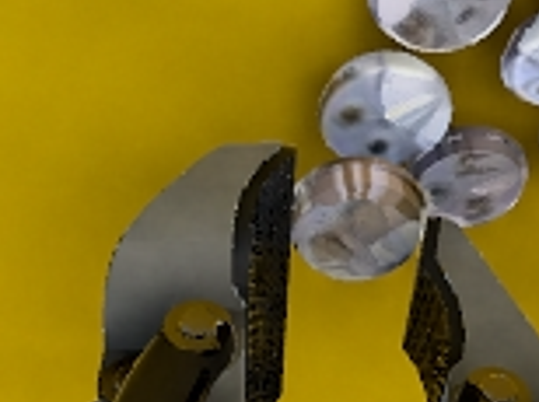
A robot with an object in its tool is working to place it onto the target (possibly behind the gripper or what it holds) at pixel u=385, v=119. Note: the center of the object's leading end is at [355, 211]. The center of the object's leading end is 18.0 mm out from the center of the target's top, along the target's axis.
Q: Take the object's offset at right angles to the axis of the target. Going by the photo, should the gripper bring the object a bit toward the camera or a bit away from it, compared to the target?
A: A bit toward the camera, 5.6 mm.

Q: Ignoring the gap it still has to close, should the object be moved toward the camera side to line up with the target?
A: Yes

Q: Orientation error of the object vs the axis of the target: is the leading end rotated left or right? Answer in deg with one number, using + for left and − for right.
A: 0.8

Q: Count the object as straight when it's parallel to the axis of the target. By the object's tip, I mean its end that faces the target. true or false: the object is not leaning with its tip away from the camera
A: false
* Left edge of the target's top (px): [318, 128]
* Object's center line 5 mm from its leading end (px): [357, 228]
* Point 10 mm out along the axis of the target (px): [390, 154]
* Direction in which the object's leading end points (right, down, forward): [-0.01, -0.63, 0.78]
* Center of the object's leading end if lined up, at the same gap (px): [394, 185]
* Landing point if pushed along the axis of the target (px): [348, 145]
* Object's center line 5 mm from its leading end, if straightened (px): [357, 231]
